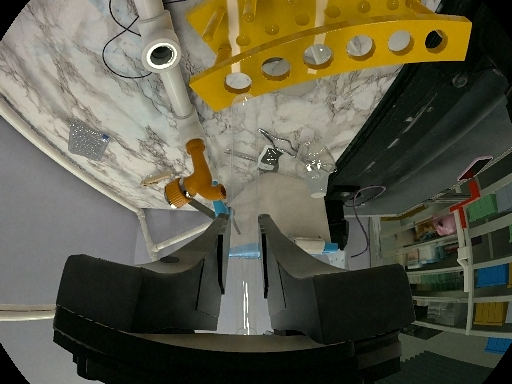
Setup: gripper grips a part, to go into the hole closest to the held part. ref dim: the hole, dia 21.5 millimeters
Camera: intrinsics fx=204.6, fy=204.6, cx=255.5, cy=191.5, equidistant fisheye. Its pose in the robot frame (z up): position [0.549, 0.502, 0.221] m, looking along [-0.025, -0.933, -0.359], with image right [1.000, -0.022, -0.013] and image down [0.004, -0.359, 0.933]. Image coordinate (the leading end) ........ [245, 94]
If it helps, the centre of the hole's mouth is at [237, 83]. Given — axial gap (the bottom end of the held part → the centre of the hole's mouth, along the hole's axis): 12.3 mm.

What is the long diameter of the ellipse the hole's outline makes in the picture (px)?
28
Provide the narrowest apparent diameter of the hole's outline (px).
21
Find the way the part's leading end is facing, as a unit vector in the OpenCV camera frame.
[0.00, -1.00, -0.07]
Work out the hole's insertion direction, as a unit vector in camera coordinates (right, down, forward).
[0.01, -0.93, 0.36]
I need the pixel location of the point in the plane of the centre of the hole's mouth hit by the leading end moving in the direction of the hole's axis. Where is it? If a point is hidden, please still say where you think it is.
[245, 84]
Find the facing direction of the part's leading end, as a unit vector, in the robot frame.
[0.00, 0.43, -0.90]
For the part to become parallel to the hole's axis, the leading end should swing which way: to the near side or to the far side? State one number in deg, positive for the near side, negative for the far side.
-25
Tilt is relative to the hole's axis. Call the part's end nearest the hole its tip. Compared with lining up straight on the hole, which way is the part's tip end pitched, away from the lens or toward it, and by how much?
Toward the lens, 25°
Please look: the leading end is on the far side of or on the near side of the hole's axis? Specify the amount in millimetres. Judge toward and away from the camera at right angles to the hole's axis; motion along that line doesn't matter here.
0 mm
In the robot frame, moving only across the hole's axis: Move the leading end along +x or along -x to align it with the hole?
-x
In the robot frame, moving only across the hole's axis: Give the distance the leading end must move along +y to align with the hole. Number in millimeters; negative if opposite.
1
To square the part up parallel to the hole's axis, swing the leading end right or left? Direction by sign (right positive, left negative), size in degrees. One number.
3
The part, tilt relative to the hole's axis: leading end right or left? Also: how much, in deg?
3° left
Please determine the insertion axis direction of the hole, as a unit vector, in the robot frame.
[0.00, 0.00, -1.00]
